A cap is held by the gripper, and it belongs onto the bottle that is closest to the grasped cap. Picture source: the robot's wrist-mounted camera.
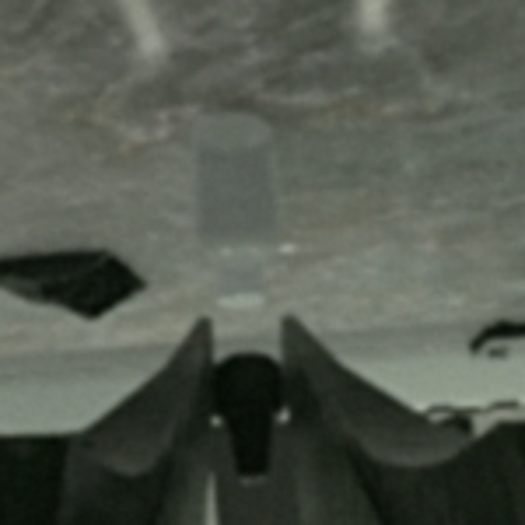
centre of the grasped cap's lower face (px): (246, 368)
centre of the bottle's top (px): (242, 301)
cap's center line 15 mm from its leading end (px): (250, 431)
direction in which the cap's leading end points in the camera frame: [-0.07, -0.84, 0.54]
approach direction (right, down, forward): [-0.06, -0.97, 0.22]
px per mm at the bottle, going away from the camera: 1.1
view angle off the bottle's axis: 74.8°
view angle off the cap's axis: 60.7°

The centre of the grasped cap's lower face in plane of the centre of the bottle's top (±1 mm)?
no
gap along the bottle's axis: 16.4 mm
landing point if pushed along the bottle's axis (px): (242, 297)
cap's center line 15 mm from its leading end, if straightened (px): (250, 437)

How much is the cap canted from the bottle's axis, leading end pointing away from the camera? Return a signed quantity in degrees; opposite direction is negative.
+19.9

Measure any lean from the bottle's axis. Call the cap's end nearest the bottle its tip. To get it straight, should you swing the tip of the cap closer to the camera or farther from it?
closer

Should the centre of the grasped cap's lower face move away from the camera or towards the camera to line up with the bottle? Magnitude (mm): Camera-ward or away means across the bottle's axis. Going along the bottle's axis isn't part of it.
Unclear from this view: somewhere between 0.0 mm and 14.0 mm away. I'd look again from closer, or from another side.
